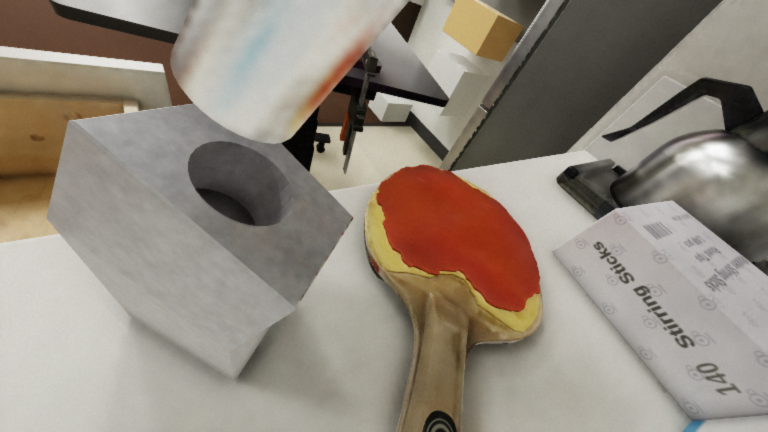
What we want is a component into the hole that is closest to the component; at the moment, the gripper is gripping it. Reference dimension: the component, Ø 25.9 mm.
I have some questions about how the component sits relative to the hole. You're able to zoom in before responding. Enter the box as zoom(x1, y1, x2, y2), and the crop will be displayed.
zoom(0, 0, 390, 390)
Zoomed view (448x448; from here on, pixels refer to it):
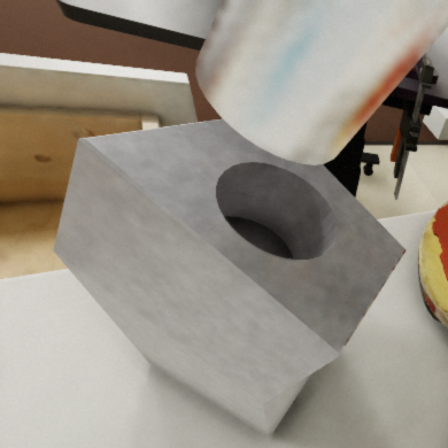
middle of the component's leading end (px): (275, 115)
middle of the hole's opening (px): (285, 209)
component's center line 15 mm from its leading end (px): (316, 52)
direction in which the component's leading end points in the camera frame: [-0.72, 0.51, 0.46]
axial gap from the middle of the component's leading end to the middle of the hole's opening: 19.5 mm
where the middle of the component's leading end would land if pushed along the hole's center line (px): (235, 177)
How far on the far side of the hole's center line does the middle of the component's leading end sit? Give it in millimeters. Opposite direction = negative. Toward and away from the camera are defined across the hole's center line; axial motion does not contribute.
0.5
